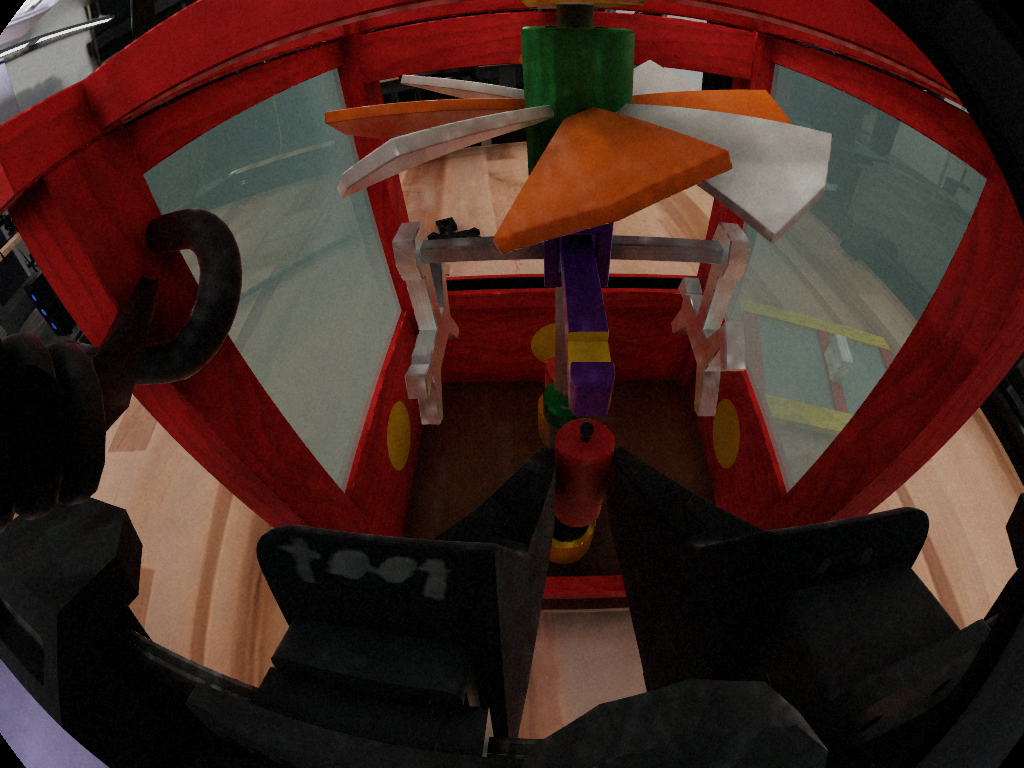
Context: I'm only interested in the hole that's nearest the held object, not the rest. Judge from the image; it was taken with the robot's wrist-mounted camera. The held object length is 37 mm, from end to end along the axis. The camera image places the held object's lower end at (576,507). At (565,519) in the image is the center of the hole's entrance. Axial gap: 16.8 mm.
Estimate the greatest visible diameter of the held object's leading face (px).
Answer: 48 px
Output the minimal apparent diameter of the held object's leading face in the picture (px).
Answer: 41 px
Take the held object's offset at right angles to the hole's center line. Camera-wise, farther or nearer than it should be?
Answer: Nearer
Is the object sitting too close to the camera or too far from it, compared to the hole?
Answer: Too close
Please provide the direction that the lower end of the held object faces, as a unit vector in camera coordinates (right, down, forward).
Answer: [0.05, 0.72, 0.69]
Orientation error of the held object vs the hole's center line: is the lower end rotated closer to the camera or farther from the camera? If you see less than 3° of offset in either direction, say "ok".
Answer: Closer
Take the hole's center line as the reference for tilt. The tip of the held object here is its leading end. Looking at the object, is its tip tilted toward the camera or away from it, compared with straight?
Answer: toward
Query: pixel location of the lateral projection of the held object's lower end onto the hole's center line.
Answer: (568,498)
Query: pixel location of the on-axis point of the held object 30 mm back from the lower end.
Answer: (584,444)
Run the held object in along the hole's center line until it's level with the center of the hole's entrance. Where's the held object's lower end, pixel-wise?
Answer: (573,528)
